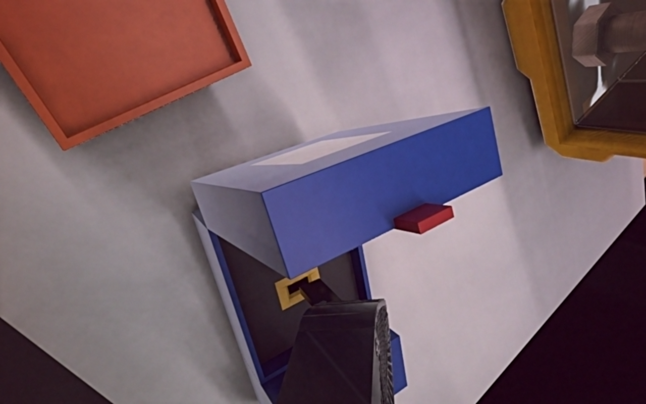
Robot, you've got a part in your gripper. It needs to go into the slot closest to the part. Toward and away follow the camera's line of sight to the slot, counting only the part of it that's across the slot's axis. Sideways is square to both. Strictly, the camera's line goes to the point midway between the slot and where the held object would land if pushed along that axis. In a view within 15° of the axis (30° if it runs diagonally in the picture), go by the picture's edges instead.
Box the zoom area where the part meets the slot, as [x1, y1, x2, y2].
[240, 220, 340, 320]
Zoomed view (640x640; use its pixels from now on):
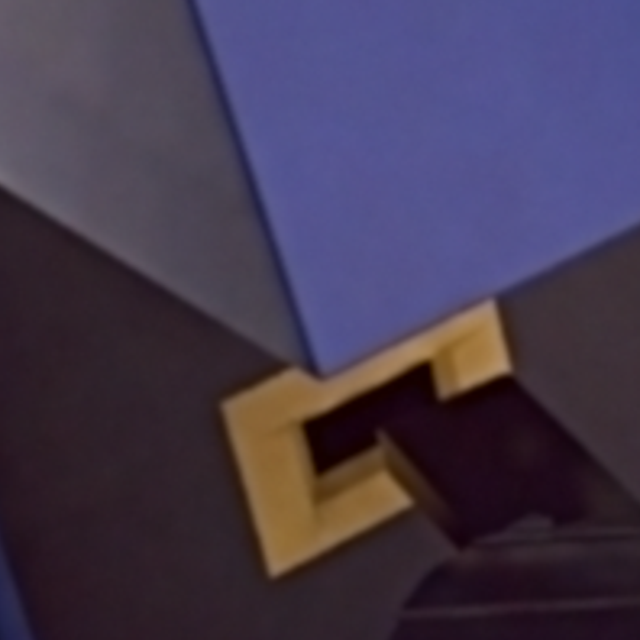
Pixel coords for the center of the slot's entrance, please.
[381, 424]
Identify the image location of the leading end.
[447, 421]
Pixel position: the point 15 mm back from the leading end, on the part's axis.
[534, 510]
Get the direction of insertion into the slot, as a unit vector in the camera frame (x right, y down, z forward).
[-0.51, -0.23, 0.83]
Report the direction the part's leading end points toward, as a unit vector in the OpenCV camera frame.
[-0.45, -0.25, 0.86]
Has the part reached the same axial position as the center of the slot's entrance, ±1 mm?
no
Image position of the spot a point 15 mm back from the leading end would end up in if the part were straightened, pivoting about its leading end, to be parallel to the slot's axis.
[546, 506]
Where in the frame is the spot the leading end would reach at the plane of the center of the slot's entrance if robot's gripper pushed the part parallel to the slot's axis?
[343, 333]
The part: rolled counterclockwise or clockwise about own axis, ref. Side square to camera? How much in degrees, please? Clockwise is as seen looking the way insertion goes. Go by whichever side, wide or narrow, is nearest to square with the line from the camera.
clockwise, 27°
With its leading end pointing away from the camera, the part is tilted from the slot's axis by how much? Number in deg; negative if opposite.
2
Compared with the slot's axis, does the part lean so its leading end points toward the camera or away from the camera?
away
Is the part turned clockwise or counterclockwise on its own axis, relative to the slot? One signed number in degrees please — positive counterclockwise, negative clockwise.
-1
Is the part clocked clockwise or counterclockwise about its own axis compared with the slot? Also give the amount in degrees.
clockwise, 1°
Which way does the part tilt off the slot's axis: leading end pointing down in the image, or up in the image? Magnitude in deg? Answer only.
up, 3°
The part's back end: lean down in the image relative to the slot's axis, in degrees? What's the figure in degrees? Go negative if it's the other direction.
3
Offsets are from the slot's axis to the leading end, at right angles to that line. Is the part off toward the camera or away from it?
toward
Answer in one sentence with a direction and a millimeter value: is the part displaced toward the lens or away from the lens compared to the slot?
It is displaced 9.3 mm toward the lens.
